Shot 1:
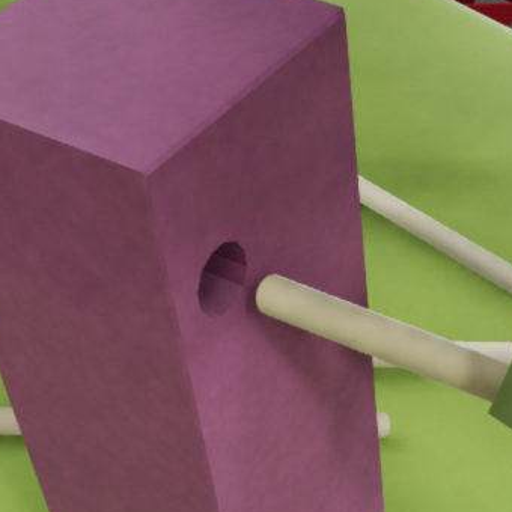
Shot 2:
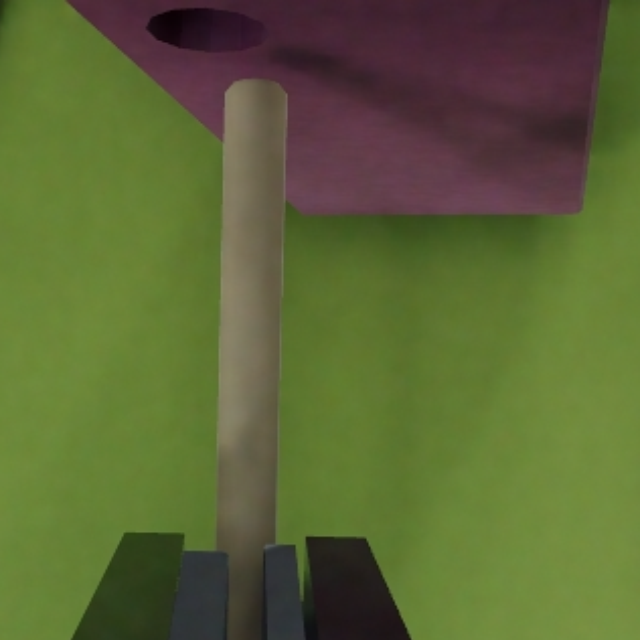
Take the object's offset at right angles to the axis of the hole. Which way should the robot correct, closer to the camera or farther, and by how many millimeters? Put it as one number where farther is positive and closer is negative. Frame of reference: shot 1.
-4 mm
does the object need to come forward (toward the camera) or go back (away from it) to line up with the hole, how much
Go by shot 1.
forward, 4 mm
